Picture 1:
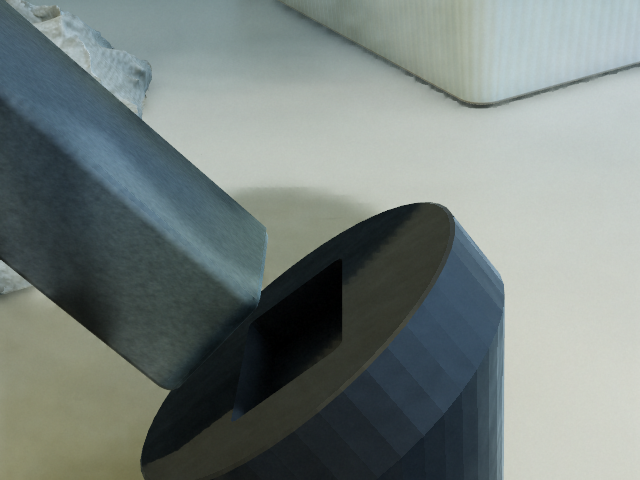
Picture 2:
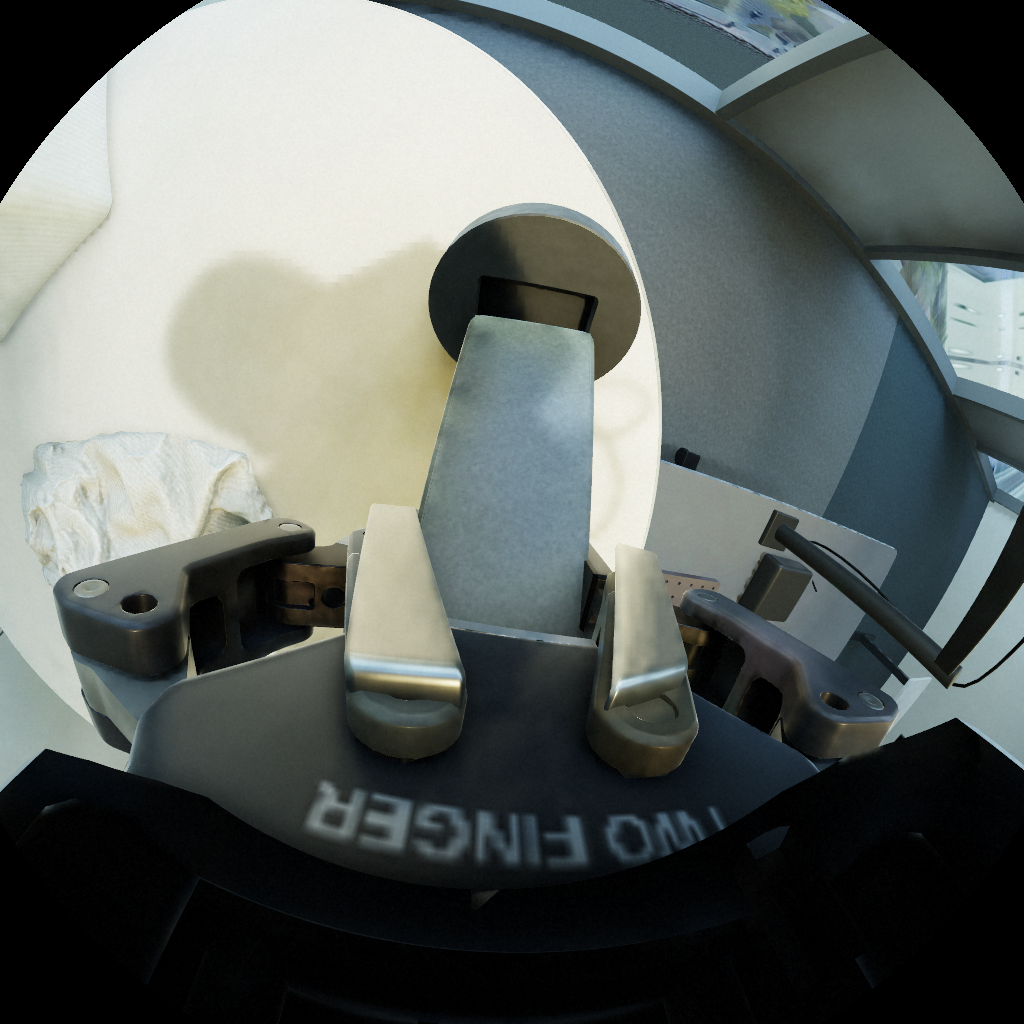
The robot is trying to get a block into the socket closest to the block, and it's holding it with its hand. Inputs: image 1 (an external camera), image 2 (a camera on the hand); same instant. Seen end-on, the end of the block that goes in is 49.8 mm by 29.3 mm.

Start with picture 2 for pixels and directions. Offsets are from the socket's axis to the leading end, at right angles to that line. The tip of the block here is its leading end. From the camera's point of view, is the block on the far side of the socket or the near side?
The far side
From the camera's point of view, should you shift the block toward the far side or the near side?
The near side
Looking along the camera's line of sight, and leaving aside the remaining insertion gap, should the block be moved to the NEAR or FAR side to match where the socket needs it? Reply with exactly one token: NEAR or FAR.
NEAR
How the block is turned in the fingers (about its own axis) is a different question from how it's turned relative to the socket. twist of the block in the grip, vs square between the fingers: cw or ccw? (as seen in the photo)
ccw
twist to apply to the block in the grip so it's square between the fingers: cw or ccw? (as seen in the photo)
cw
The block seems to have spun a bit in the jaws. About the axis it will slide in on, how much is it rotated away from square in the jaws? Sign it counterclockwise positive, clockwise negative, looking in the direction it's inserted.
3°
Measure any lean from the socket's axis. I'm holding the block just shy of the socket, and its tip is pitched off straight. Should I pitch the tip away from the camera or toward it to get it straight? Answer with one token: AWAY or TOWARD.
AWAY
